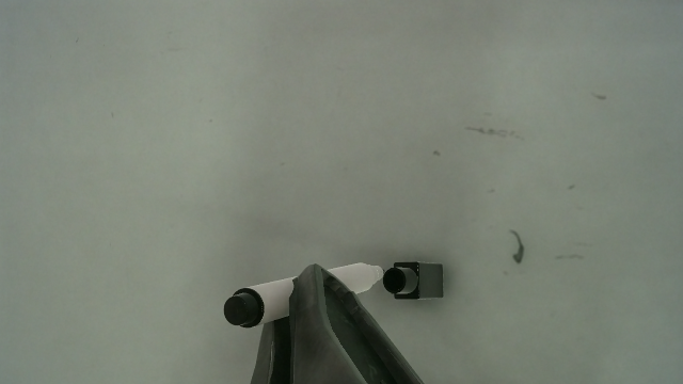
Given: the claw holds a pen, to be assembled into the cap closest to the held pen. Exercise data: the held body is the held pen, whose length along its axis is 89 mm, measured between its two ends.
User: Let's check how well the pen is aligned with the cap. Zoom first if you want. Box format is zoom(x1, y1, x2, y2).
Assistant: zoom(300, 220, 410, 330)
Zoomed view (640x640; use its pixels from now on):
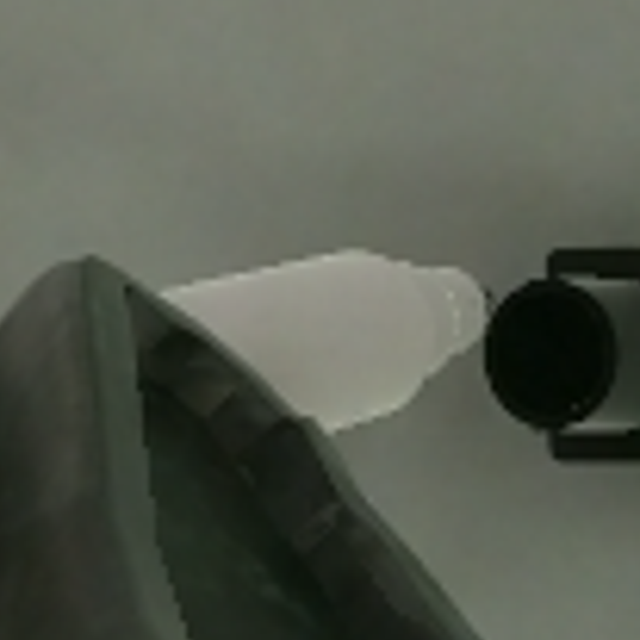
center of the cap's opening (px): (548, 354)
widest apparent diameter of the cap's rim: 123 px
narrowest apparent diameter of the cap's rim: 109 px
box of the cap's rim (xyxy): [494, 292, 603, 415]
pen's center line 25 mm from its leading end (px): (308, 347)
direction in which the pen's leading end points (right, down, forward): [0.43, 0.01, 0.90]
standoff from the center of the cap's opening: 9 mm
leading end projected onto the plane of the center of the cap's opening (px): (547, 302)
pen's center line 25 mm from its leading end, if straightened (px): (269, 293)
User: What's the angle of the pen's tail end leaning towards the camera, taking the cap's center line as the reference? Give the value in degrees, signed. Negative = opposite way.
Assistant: 5
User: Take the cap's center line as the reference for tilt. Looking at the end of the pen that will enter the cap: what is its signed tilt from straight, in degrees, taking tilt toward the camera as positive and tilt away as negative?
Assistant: -5°
